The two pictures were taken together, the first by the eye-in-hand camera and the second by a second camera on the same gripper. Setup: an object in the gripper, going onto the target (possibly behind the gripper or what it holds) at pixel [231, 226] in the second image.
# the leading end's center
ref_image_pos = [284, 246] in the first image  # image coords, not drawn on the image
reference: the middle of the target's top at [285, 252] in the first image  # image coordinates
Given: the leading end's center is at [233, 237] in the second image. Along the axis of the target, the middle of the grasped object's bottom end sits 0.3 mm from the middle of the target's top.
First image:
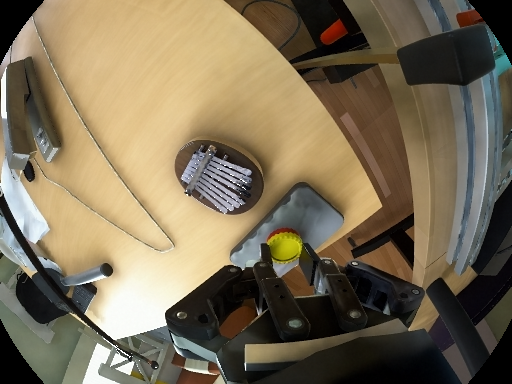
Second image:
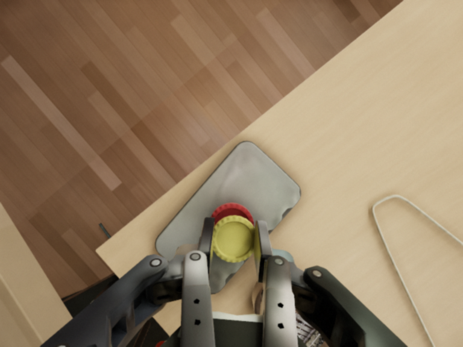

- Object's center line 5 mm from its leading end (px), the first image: [284, 250]
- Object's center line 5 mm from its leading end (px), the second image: [234, 239]
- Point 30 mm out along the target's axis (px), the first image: [290, 278]
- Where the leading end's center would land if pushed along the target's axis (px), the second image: [233, 237]
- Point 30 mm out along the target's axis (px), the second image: [233, 240]
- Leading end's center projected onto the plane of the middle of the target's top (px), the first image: [284, 245]

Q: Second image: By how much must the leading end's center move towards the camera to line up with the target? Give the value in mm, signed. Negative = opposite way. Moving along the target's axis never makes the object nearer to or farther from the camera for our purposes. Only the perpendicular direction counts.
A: 7.9

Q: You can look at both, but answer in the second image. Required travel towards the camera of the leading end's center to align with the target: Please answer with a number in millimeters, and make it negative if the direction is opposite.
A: 7.9
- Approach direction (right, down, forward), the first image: [-0.02, -0.46, 0.89]

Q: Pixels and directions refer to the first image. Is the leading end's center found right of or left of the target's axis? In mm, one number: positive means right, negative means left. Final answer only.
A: -0.2
